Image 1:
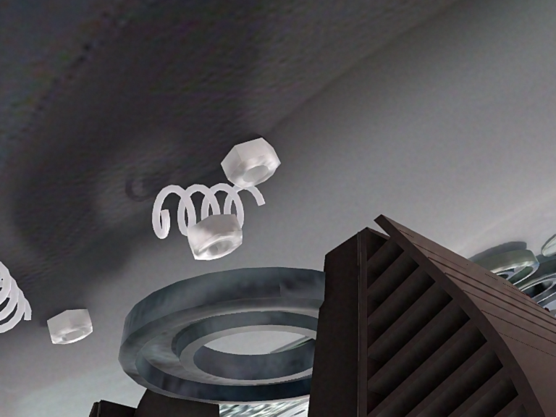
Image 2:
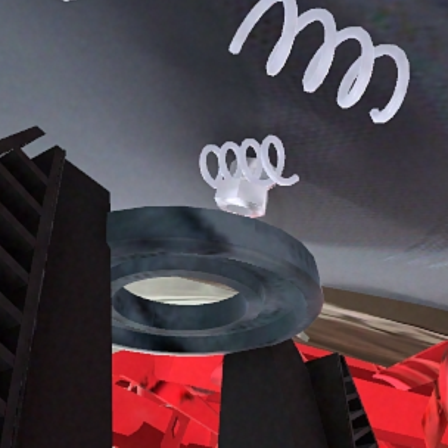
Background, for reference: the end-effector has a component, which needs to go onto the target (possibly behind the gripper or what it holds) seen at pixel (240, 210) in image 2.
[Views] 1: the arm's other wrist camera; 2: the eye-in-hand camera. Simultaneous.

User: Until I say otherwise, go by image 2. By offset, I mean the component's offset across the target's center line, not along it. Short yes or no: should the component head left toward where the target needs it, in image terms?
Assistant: No
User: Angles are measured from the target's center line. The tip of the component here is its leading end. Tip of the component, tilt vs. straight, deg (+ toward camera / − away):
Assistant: -17.0°
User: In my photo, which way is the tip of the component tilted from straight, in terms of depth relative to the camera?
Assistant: Away from the camera
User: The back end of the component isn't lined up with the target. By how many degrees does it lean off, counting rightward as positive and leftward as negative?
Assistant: +10.4°
